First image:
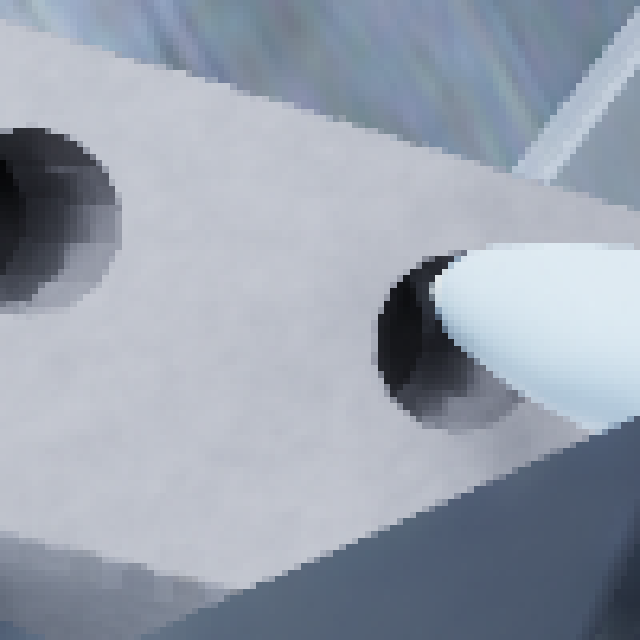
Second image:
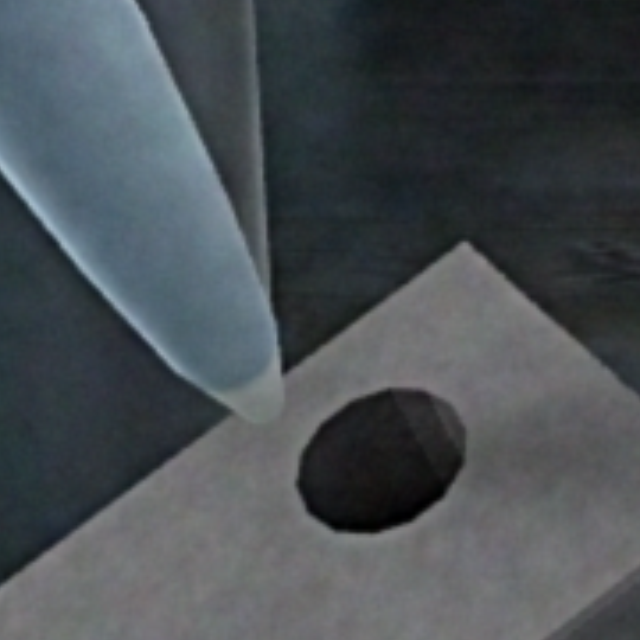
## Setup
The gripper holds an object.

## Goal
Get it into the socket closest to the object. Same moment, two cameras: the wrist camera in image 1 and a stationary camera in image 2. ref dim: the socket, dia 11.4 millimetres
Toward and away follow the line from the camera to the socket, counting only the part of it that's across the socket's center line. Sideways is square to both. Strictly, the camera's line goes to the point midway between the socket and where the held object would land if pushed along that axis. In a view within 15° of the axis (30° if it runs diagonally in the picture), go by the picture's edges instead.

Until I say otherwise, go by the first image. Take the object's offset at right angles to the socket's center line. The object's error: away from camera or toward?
Toward the camera.
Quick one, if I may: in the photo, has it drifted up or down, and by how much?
Up, 3.2 mm
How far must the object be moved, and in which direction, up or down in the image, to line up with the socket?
3.2 mm down
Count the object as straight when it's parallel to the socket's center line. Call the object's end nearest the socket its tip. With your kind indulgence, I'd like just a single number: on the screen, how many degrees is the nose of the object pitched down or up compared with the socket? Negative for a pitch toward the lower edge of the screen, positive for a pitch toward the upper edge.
+4°
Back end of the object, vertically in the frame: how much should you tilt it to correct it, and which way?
4°, up
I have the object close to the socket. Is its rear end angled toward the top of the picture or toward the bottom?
Bottom
